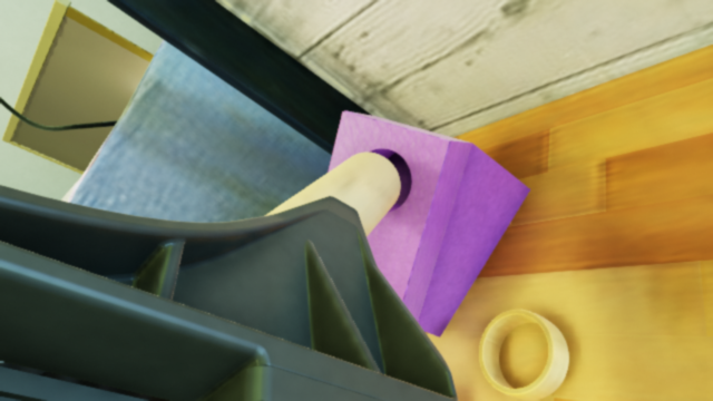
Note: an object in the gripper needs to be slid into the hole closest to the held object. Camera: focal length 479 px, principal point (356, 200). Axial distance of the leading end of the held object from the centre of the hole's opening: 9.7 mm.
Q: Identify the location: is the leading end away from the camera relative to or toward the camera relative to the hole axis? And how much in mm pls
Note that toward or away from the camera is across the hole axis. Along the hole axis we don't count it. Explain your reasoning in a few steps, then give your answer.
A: Leading end at (370, 183), hole at (381, 180)
Gap along the axis ≈ 9.7 mm
Pushed straight in, it lands at (378, 182)
Its miss has a component of 2.9 px away from the camera
Scale that way ≈ 1.92 px/mm
Offset = 2.9 / 1.92 = 1.5 mm
Final answer: away, 1.5 mm
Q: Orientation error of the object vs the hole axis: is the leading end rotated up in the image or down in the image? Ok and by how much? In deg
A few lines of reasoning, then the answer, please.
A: Leading end at (370, 183)
20 mm back along its center line: (354, 196)
If it were straight, that would be at (349, 185)
The difference has a component of 12.0 px down in the image
At about 2.38 px/mm, that's 12.0 / 2.38 = 5.0 mm
Its rear end leans asin(5.0 / 20) = 14° that way, so its leading end points up in the image
Final answer: up, 14°
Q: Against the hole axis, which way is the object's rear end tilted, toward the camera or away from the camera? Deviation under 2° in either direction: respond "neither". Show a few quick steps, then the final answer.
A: Leading end at (370, 183)
20 mm back along its center line: (354, 196)
If it were straight, that would be at (349, 185)
The difference has a component of 3.3 px toward the camera
At about 2.11 px/mm, that's 3.3 / 2.11 = 1.6 mm
Its rear end leans asin(1.6 / 20) = 5° that way, so its leading end points away from the camera
Final answer: toward
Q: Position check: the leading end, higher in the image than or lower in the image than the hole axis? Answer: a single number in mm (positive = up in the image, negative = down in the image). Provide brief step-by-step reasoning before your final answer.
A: Leading end at (370, 183), hole at (381, 180)
Gap along the axis ≈ 9.7 mm
Pushed straight in, it lands at (378, 182)
Its miss has a component of 1.0 px down in the image
Scale that way ≈ 2.11 px/mm
Offset = 1.0 / 2.11 = 0.5 mm
Final answer: -0.5
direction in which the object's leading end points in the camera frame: [0.35, -0.32, 0.88]
